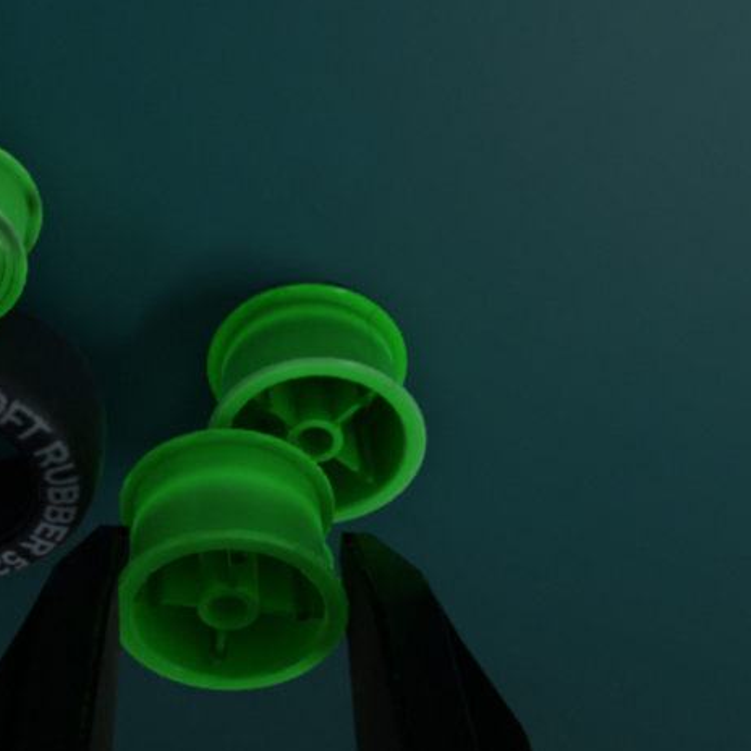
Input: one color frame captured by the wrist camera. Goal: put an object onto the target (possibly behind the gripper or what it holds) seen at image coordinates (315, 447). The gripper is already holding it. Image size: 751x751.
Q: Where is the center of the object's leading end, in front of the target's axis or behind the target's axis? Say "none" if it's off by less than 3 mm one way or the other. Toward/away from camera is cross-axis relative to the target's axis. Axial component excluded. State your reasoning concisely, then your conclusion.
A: Leading end at (226, 506), target at (315, 447)
Gap along the axis ≈ 2.2 mm
Pushed straight on, it lands at (226, 496)
Its miss has a component of 45.3 px away from the viewer
Scale that way ≈ 4.75 px/mm
Offset = 45.3 / 4.75 = 9.5 mm
=> behind

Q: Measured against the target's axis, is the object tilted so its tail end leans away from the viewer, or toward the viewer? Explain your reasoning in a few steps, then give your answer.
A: Leading end at (226, 506)
20 mm back along its center line: (228, 614)
If it were straight, that would be at (227, 611)
The difference has a component of 3.1 px away from the viewer
At about 4.83 px/mm, that's 3.1 / 4.83 = 0.6 mm
Its tail end leans asin(0.6 / 20) = 2° that way, so its leading end points toward the viewer
=> away

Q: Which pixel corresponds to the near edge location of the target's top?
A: (312, 359)

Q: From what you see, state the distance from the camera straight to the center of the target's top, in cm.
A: 16.9 cm

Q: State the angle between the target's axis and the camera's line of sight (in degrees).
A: 43 degrees

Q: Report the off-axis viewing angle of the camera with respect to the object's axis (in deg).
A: 47 degrees

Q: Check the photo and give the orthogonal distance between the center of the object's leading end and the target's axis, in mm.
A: 17.3 mm
